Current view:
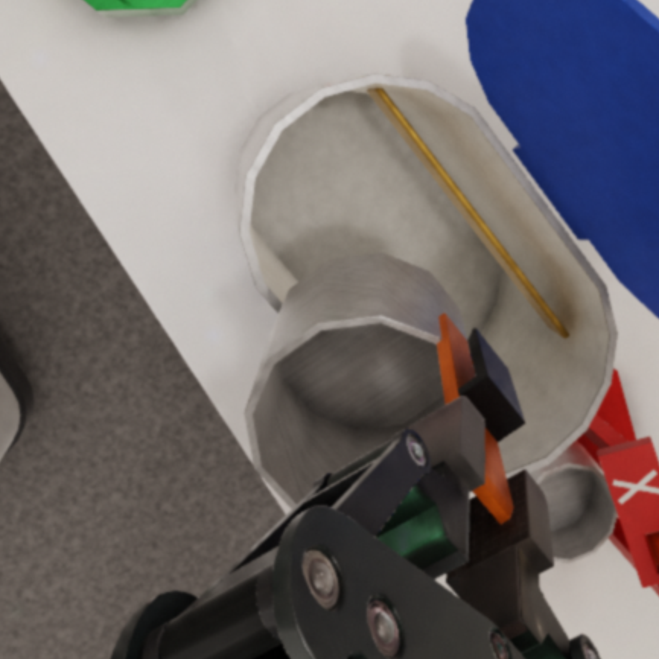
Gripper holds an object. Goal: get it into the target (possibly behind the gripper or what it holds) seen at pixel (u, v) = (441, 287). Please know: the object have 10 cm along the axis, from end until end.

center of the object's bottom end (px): (368, 344)
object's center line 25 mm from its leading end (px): (367, 385)
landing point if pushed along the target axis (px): (362, 333)
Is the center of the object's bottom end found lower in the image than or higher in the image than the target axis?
lower
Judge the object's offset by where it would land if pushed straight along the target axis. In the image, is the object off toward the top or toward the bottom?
Bottom
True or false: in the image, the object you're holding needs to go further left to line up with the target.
False
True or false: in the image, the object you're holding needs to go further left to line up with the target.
False
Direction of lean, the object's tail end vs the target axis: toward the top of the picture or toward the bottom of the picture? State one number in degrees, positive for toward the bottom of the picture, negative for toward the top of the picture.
8
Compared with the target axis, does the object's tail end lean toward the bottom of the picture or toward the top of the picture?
down
